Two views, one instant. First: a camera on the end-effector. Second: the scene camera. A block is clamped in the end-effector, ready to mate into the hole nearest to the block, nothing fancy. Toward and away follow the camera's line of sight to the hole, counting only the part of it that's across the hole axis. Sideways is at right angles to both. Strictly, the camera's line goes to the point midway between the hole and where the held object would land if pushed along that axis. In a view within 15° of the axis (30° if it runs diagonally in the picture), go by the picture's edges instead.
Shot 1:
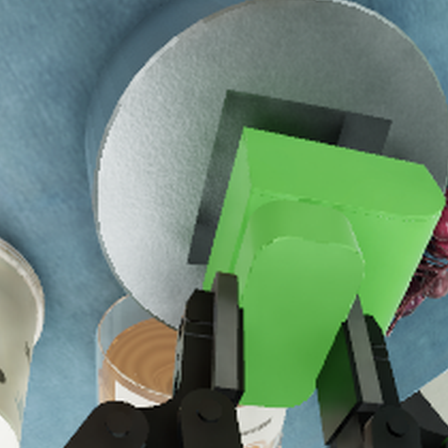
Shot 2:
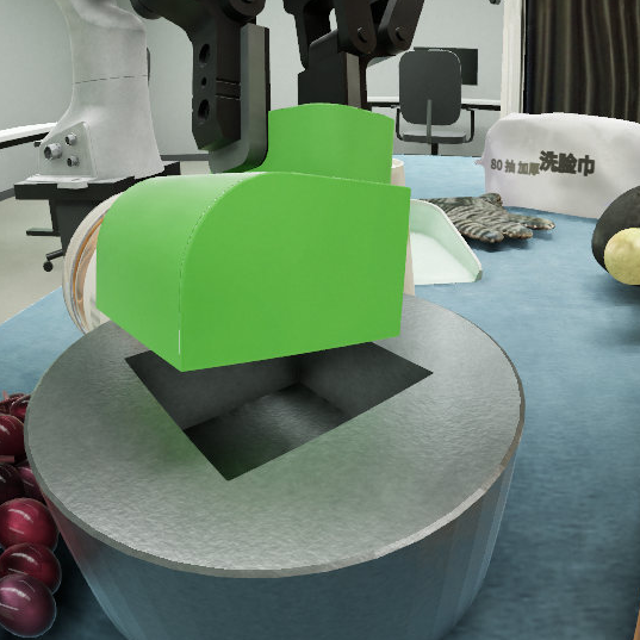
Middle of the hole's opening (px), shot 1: (291, 191)
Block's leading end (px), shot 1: (310, 227)
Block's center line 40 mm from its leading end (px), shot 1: (332, 303)
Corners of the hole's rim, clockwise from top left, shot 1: (227, 89), (392, 119), (342, 272), (186, 264)
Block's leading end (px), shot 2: (237, 323)
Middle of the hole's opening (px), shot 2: (269, 368)
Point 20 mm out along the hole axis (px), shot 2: (263, 301)
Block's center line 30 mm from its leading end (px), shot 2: (242, 210)
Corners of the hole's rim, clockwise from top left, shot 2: (123, 358), (294, 302), (434, 372), (227, 481)
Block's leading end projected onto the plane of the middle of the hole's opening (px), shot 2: (241, 363)
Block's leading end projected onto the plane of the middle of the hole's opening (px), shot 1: (297, 211)

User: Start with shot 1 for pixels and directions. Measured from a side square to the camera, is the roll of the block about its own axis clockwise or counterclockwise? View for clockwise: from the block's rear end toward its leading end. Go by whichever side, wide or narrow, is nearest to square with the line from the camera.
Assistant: Clockwise

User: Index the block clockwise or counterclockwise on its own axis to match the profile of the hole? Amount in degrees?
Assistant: Clockwise, 1.2°

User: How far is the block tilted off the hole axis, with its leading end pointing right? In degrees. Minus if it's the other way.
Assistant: 13.5

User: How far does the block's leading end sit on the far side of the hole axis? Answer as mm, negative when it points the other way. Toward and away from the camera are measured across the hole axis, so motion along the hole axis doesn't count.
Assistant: 7.9

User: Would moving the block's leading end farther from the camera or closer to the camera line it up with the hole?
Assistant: Closer
